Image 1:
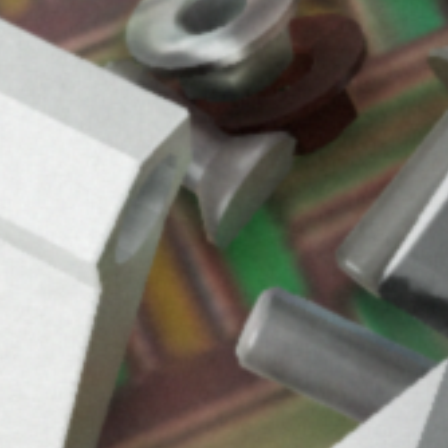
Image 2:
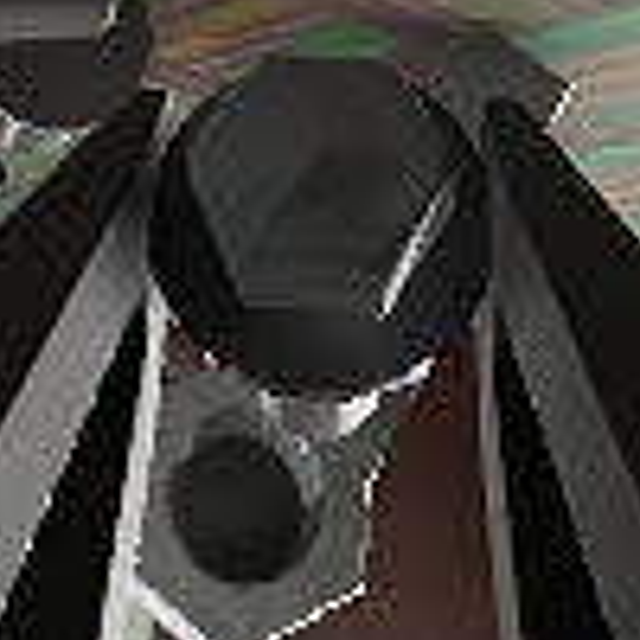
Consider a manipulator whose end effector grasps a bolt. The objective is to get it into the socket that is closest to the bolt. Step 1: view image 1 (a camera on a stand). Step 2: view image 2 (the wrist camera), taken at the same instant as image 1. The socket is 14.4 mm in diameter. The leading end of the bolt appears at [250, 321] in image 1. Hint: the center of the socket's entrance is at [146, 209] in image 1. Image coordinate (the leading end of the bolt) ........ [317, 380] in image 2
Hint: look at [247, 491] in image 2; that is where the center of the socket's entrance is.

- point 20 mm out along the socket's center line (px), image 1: [297, 285]
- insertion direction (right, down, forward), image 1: [-0.88, -0.41, 0.25]
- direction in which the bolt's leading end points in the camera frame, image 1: [-0.90, -0.43, 0.00]
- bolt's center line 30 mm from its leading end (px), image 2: [321, 195]
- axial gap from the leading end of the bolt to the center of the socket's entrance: 16 mm
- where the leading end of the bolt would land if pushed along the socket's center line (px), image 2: [299, 409]
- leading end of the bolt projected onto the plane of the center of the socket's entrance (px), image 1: [132, 260]

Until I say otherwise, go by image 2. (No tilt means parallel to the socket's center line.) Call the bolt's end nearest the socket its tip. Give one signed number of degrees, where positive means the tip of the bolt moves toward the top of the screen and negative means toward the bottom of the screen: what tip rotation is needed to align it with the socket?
14

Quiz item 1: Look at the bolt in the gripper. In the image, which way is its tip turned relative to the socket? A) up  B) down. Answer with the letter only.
B

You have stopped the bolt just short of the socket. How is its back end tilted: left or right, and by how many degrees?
Left, 5°

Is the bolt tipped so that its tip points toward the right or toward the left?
Its tip points toward the right.

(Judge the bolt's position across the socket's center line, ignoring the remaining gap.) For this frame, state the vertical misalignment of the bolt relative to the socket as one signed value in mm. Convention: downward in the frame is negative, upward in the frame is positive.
+7 mm

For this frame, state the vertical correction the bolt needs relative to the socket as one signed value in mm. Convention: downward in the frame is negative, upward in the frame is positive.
-7 mm

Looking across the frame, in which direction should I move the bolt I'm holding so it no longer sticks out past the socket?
To the left.

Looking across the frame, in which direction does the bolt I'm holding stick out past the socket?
To the right.

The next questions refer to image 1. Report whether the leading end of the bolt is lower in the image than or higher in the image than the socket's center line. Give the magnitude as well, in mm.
lower, 6 mm

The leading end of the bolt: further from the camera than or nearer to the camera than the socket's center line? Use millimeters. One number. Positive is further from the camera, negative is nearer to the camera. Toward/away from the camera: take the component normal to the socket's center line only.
5

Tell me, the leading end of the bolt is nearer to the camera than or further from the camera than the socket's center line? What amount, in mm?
further, 5 mm

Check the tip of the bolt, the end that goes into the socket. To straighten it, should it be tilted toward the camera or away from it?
Away from it

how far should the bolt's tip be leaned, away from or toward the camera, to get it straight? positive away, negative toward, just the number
+15°
